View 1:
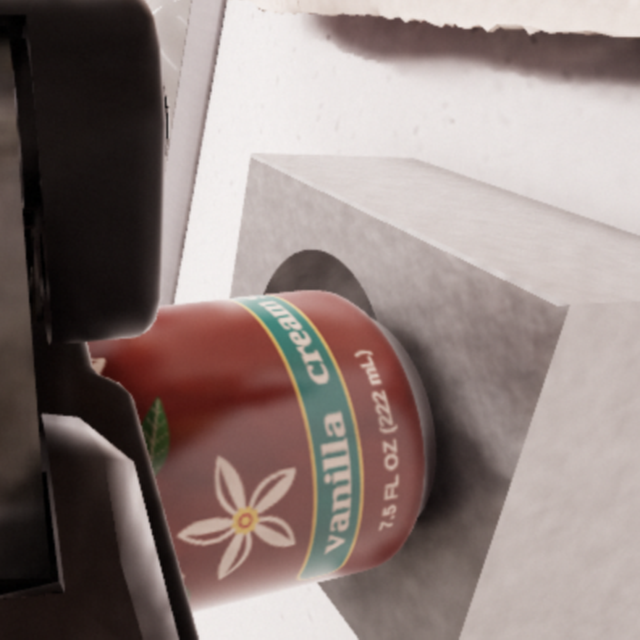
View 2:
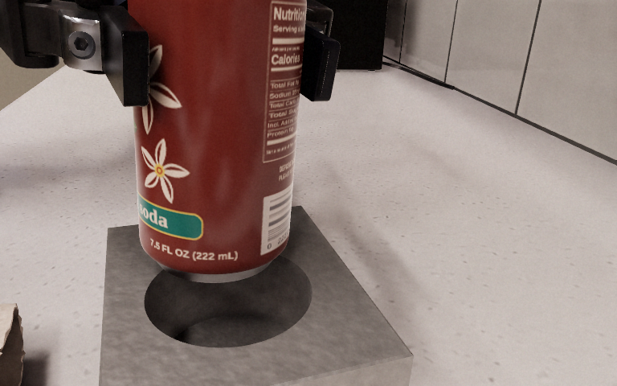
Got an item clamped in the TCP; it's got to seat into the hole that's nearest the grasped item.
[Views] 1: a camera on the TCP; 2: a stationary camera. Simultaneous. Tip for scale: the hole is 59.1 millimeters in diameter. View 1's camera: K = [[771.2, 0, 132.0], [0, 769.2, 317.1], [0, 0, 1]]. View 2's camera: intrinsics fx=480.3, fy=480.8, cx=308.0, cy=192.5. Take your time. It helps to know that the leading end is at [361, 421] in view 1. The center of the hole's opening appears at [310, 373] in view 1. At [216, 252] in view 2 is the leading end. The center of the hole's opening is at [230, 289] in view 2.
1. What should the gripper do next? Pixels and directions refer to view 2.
Swing the item's rear end 3 degrees left and 2 degrees toward the camera, pivoting on its leading end. Shift the item 4.8 mm right and 23.5 mm toward the camera. Then push it straight in.
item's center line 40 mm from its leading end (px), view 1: [185, 451]
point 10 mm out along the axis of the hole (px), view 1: [272, 376]
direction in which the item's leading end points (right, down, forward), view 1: [0.94, -0.10, 0.31]
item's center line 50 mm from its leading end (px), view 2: [217, 130]
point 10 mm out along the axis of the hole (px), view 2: [229, 266]
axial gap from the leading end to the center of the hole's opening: 1.7 mm
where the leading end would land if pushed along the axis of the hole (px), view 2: [216, 256]
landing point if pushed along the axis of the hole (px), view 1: [368, 420]
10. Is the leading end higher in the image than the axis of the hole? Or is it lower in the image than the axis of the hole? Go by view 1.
lower
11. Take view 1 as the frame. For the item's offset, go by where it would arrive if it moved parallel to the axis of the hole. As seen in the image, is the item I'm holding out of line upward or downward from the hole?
downward
